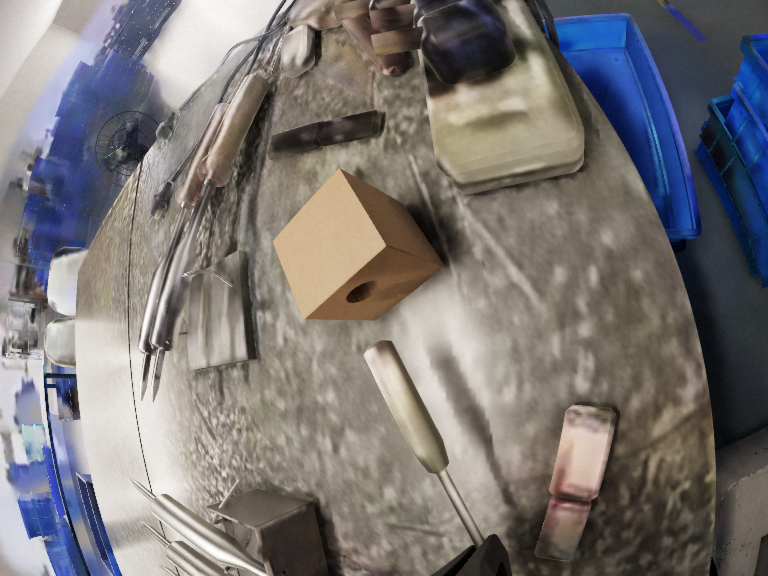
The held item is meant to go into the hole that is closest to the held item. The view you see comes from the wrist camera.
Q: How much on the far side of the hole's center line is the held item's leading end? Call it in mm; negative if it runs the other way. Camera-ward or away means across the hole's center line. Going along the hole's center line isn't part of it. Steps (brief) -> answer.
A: Leading end at (375, 344), hole at (363, 292)
Gap along the axis ≈ 21.3 mm
Pushed straight in, it lands at (355, 304)
Its miss has a component of 7.0 px to the far side
Scale that way ≈ 0.86 px/mm
Offset = 7.0 / 0.86 = 8.1 mm
Final answer: 8.1
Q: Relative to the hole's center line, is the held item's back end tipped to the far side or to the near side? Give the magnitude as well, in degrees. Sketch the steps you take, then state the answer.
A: If it were straight, the held item would be seen about 75° from end-on
It's seen about 79° from end-on
Its back end leans 79 - 75 = 4° to the far side, so its leading end points to the near side
Final answer: Far side, 4°
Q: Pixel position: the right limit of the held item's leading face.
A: (388, 337)
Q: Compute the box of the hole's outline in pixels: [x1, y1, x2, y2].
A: [346, 280, 380, 302]
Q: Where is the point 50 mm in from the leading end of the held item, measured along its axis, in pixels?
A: (427, 446)
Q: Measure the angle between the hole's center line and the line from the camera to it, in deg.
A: 67°
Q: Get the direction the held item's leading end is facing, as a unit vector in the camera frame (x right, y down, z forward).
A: [-0.44, -0.84, 0.32]
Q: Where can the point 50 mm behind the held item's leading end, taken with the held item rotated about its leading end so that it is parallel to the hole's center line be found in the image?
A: (429, 446)
